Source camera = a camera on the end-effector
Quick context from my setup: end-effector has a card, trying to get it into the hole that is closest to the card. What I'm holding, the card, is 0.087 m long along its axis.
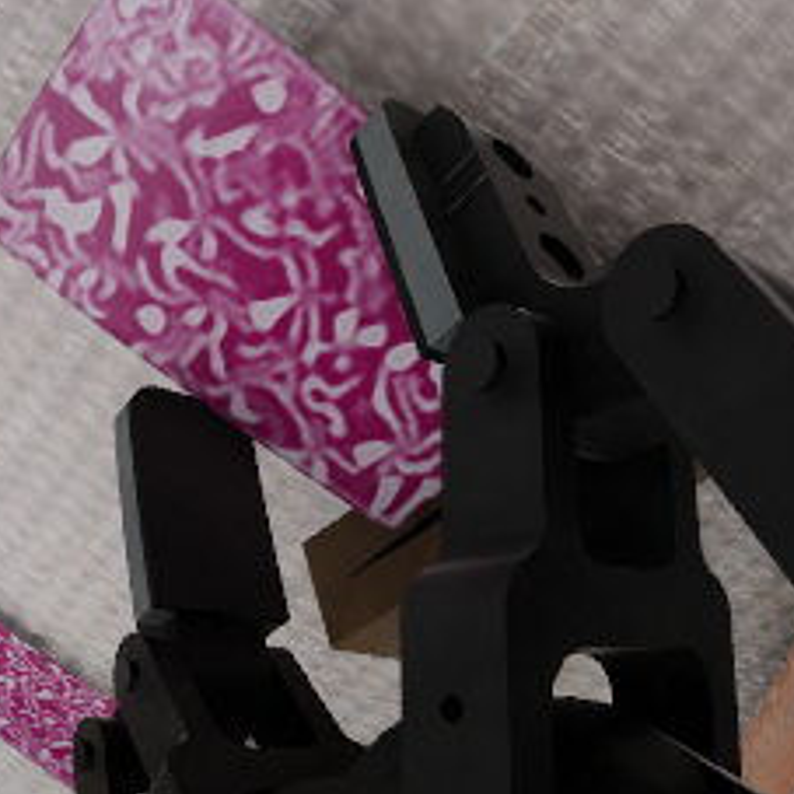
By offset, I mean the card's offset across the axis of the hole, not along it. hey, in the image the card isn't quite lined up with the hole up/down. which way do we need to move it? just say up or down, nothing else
down

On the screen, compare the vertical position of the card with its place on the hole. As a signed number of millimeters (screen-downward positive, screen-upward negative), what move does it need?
+6 mm

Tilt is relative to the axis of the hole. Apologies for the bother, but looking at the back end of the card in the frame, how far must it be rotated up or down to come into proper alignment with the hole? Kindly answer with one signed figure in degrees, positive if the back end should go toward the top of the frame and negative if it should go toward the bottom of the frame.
-10.0°

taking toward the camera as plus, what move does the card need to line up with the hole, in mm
-6 mm

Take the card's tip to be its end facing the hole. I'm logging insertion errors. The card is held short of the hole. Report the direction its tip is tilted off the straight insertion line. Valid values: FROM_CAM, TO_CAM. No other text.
TO_CAM

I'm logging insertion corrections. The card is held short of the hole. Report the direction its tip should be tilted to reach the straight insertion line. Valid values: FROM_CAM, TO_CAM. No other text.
FROM_CAM

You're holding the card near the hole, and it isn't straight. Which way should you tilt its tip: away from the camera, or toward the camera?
away
